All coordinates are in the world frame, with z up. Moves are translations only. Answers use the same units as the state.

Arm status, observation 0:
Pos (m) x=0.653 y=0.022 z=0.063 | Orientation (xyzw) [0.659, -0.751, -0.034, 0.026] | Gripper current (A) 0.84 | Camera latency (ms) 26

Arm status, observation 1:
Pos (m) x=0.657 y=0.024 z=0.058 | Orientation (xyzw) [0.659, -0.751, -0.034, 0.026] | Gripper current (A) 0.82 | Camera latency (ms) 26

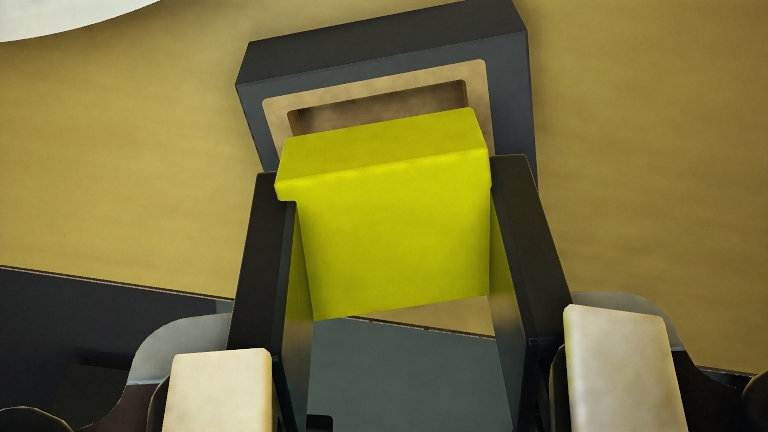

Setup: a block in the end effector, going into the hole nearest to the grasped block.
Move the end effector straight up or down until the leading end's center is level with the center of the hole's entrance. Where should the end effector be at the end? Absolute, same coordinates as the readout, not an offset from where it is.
x=0.657 y=0.024 z=0.047
